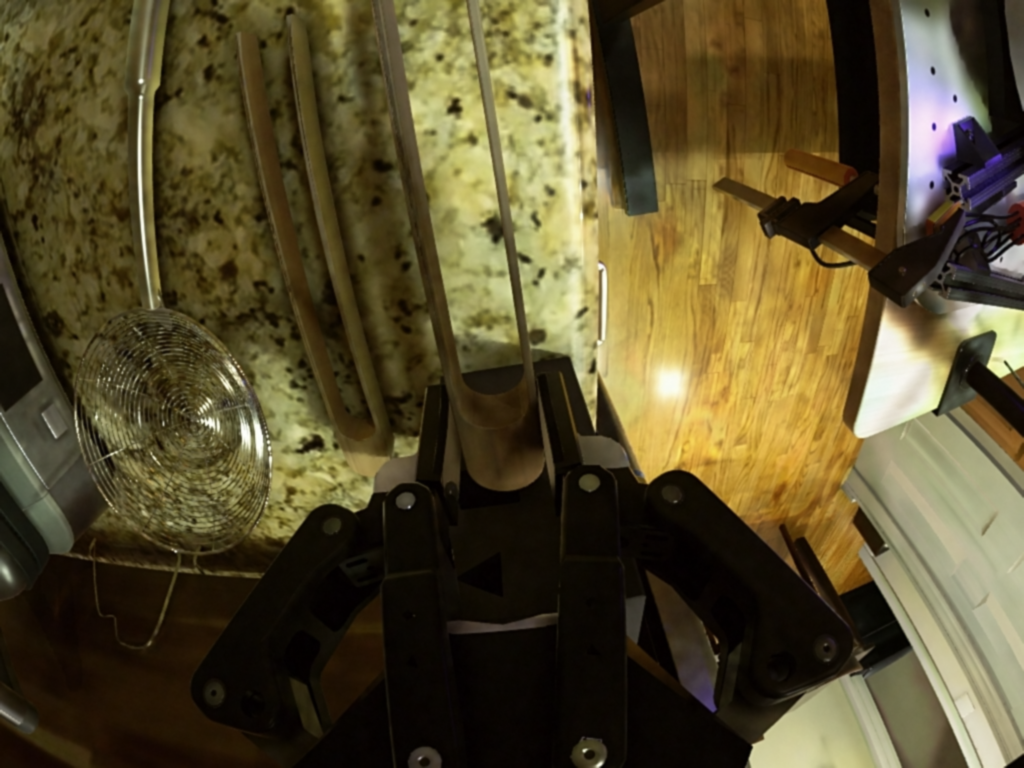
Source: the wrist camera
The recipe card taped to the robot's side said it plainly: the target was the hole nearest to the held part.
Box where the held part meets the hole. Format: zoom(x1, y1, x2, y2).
zoom(280, 220, 670, 610)
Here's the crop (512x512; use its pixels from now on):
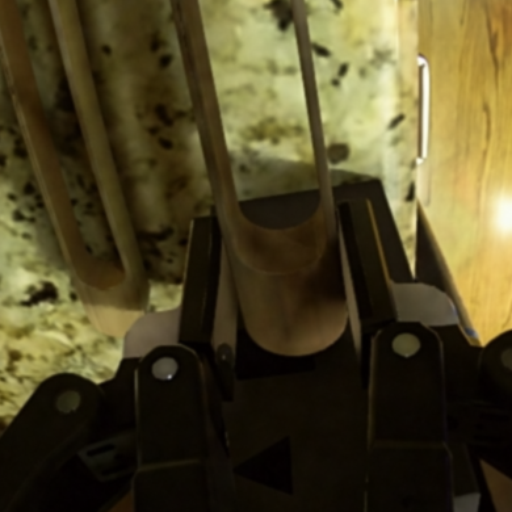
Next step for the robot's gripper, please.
Shift the held part 10 mm left and 4 mm away from the camera. Then guide it straight in.
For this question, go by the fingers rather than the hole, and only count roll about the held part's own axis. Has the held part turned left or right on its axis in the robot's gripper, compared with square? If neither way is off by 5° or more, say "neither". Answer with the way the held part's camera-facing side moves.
neither
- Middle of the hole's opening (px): (266, 350)
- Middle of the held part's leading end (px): (301, 331)
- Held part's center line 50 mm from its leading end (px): (269, 161)
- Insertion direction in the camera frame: [0.14, 0.82, 0.55]
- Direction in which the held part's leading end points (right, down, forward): [0.13, 0.84, 0.53]
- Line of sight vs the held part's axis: 47°
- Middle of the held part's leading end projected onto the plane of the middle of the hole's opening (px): (305, 351)
